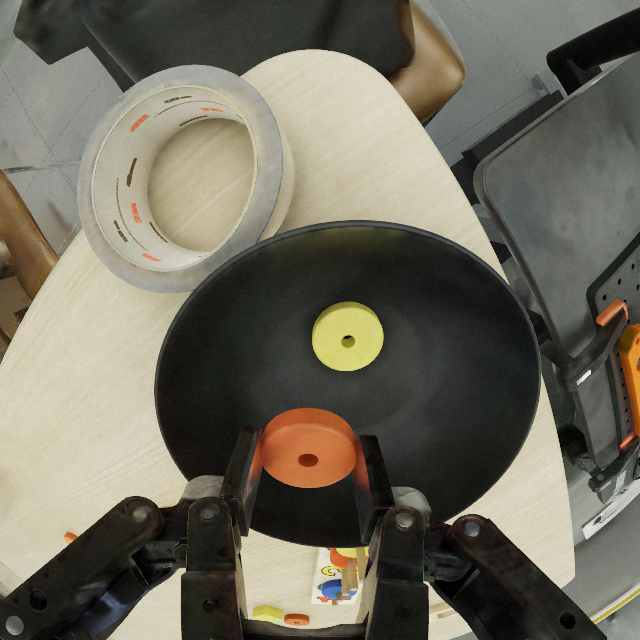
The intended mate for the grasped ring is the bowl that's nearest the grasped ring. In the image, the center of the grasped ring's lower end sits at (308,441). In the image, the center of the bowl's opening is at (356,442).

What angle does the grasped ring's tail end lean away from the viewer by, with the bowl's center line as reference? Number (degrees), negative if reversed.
+4

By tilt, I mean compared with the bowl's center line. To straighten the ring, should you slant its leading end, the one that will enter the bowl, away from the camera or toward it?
away

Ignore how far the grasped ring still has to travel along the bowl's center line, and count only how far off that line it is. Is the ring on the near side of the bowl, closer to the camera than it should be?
Yes

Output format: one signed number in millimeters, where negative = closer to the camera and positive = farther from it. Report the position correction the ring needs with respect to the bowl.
3.7

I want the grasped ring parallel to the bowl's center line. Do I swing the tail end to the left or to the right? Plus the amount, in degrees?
1° left
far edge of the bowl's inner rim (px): (353,546)
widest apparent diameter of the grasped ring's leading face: 92 px
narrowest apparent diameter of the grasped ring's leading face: 64 px
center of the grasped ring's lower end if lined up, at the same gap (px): (356,446)
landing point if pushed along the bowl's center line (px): (308,437)
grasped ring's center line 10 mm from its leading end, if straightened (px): (307,458)
